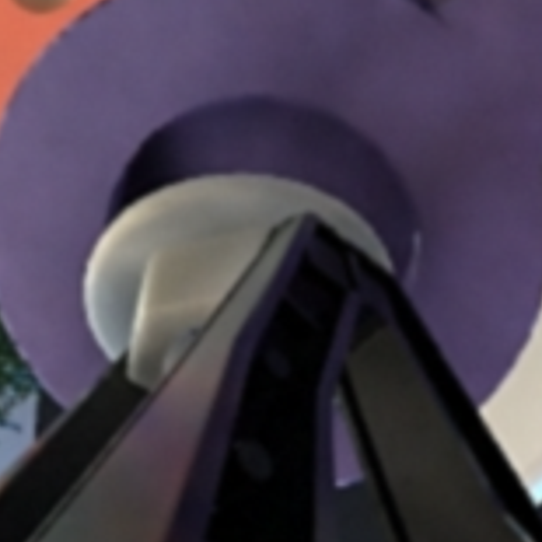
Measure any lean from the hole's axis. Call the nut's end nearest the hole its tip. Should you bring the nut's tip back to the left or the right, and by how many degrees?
The right, 10°

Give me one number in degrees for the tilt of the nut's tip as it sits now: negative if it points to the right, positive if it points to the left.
+10°

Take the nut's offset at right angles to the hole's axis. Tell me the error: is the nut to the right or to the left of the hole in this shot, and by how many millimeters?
To the left, 0.6 millimeters

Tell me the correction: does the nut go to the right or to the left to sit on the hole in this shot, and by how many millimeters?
To the right, 0.6 millimeters

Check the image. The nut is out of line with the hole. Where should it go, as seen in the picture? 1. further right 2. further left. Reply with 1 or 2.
1

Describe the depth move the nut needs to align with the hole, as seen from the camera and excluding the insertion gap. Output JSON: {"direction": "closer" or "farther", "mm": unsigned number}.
{"direction": "closer", "mm": 2.2}

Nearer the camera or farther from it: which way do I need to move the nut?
Nearer the camera.

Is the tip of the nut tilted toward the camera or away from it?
toward

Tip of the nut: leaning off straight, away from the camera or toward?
Toward

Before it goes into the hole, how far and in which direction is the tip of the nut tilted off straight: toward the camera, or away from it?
18° toward the camera
